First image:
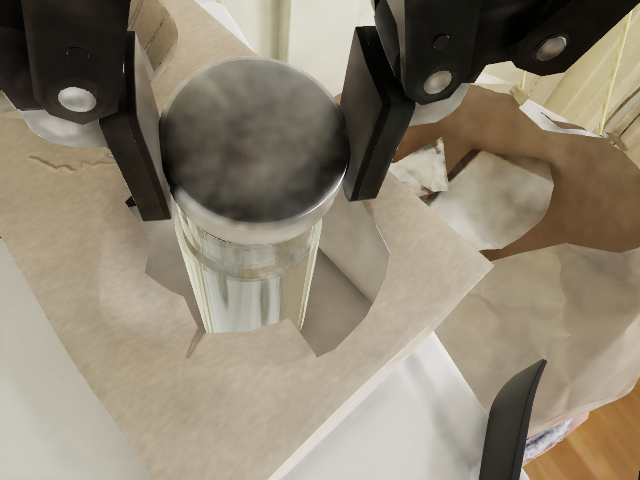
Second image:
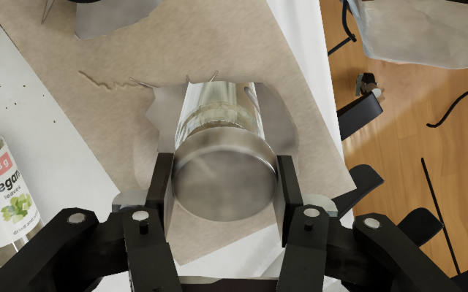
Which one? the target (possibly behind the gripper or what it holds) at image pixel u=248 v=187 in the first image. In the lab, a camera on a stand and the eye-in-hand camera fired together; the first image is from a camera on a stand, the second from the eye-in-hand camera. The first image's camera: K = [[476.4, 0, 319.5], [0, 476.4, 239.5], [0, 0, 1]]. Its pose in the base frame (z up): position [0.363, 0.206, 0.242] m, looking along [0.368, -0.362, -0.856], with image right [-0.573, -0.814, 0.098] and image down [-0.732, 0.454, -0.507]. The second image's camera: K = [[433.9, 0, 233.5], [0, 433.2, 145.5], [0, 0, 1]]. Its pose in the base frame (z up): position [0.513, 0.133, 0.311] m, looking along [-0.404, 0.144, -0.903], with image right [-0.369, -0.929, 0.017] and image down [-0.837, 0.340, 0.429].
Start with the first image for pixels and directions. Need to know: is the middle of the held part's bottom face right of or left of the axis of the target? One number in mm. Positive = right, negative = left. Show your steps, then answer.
Leading end at (255, 161), target at (248, 187)
Gap along the axis ≈ 10.2 mm
Pushed straight on, it lands at (256, 185)
Its miss has a component of 7.9 px right
Scale that way ≈ 3.71 px/mm
Offset = 7.9 / 3.71 = 2.1 mm
Answer: 2.1
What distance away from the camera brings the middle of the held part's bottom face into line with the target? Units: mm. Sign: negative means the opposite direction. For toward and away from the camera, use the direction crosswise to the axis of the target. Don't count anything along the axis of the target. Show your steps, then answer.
The first image: leading end at (255, 161), target at (248, 187)
The second image: leading end at (224, 167), target at (219, 157)
Let g be the gap along the axis, d the offset away from the first image's camera, and s the offset to the right in the first image
s ≈ 2.1 mm
In the first image it looks 6.6 mm out along the axis: 0.6 g + 0.8 d - 0.01 s = 6.6
In the second image it looks 4.2 mm out along the axis: 0.45 g - 0.89 d + 0.08 s = 4.2
Solving: g = 10.2 mm, d = 0.6 mm
Answer: -0.6
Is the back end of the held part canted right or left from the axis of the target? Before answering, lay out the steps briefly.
Leading end at (255, 161)
10 mm back along its center line: (256, 143)
If it were straight, that would be at (254, 133)
The difference has a component of 1.4 px right
At about 4.28 px/mm, that's 1.4 / 4.28 = 0.3 mm
Its back end leans asin(0.3 / 10) = 2° that way, so its leading end points left
Answer: right
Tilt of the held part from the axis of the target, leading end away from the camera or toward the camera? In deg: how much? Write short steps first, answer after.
Leading end at (255, 161)
10 mm back along its center line: (256, 143)
If it were straight, that would be at (254, 133)
The difference has a component of 8.2 px toward the camera
At about 3.21 px/mm, that's 8.2 / 3.21 = 2.6 mm
Its back end leans asin(2.6 / 10) = 15° that way, so its leading end points away from the camera
Answer: away, 15°
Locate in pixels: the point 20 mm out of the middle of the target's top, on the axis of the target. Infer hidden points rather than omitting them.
(245, 136)
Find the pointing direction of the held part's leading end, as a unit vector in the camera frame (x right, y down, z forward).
[-0.15, 0.27, 0.95]
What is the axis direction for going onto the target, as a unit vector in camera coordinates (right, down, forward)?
[-0.10, 0.51, 0.86]
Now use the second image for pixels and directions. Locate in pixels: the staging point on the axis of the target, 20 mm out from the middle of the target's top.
(219, 179)
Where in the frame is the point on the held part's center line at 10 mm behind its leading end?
(224, 183)
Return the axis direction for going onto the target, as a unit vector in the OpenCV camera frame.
[-0.02, -0.43, 0.90]
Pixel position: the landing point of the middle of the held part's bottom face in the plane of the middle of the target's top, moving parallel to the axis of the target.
(224, 156)
